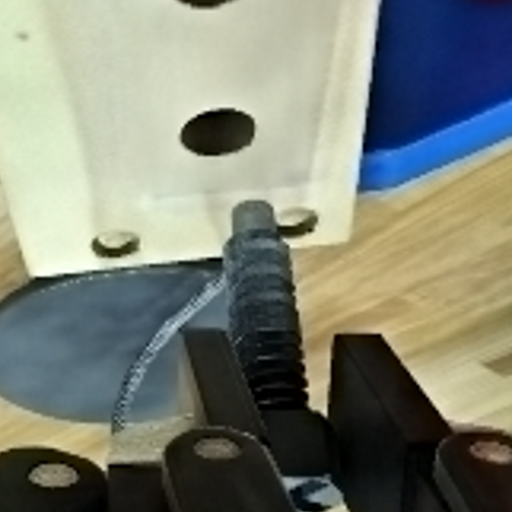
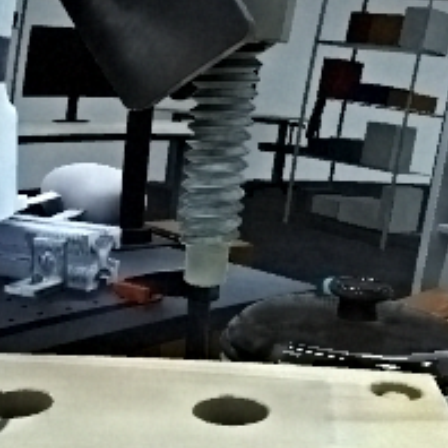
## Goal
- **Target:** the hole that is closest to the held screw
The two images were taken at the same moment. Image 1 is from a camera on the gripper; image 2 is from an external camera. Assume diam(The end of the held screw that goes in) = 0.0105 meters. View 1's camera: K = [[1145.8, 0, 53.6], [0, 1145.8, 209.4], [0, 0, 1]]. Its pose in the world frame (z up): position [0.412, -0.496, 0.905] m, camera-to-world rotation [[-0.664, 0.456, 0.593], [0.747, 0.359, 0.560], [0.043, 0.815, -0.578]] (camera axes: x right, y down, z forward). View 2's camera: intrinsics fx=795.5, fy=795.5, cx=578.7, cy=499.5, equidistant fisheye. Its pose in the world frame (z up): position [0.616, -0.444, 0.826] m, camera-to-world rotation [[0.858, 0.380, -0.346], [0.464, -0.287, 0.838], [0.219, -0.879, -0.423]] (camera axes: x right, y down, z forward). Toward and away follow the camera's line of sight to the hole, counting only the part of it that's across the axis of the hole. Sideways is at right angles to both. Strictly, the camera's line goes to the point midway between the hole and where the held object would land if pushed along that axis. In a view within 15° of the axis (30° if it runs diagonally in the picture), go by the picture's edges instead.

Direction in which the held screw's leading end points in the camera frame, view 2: [-0.22, 0.85, 0.47]
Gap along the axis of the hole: 22.2 mm
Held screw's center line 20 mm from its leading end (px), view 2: [215, 166]
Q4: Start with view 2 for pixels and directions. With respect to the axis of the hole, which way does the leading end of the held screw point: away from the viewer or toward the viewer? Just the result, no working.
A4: Away
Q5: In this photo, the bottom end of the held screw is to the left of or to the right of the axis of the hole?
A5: Left
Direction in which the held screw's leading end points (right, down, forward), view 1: [0.01, -0.81, 0.58]
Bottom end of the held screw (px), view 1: [251, 210]
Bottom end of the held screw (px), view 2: [205, 281]
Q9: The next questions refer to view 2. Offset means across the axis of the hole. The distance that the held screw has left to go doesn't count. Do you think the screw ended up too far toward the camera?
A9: No
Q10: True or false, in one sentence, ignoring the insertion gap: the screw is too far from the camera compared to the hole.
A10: True, it is too far from the camera.
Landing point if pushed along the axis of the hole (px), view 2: [198, 401]
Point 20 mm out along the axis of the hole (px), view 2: [238, 300]
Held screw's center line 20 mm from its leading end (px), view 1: [263, 311]
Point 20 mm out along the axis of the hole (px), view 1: [232, 222]
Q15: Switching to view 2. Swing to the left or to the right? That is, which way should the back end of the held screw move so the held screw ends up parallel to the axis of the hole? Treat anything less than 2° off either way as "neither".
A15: neither
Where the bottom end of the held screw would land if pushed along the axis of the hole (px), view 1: [234, 111]
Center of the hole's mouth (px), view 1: [218, 134]
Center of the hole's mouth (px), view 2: [230, 409]
